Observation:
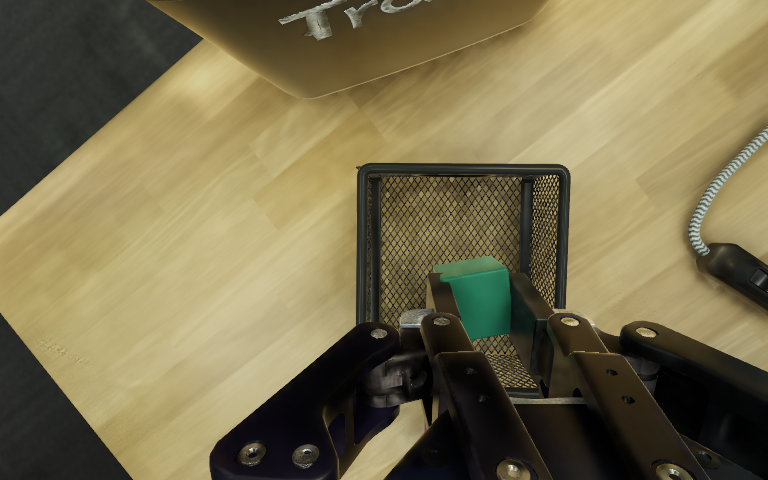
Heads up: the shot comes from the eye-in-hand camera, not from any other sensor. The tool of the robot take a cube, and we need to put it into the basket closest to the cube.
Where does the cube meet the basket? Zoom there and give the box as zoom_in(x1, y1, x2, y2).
zoom_in(330, 90, 720, 480)
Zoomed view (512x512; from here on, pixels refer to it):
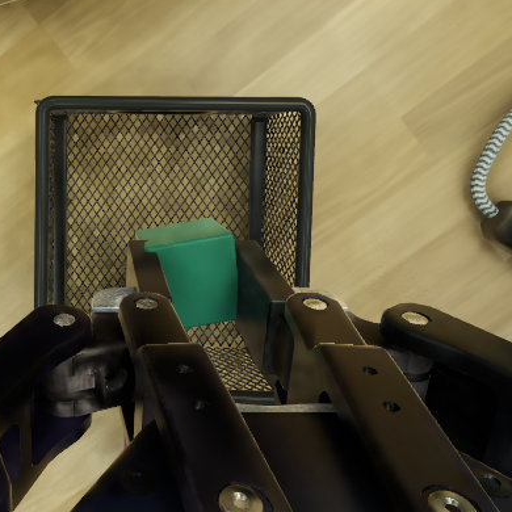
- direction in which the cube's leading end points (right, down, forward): [0.01, -0.16, 0.99]
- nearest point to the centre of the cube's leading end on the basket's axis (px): [177, 263]
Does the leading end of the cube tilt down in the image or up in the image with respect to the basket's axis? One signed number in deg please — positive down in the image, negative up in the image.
-5
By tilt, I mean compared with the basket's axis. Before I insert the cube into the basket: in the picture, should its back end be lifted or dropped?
Lifted
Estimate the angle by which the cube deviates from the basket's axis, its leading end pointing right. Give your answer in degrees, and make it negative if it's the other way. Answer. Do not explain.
-3
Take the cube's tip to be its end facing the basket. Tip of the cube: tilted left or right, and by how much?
Left by 3°
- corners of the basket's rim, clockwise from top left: [46, 108], [303, 108], [293, 395], [45, 386]
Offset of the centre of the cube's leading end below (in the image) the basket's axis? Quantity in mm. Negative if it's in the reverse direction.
-1
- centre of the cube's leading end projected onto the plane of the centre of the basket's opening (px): [171, 250]
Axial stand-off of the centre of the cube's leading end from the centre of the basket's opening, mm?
Can't tell exactly when looking along the axis: roughly 19 to 41 mm. A side view would help.
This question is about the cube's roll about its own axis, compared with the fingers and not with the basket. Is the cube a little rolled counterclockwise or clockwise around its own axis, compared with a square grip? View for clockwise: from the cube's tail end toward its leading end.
counterclockwise
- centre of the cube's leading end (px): [178, 261]
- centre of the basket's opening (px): [170, 252]
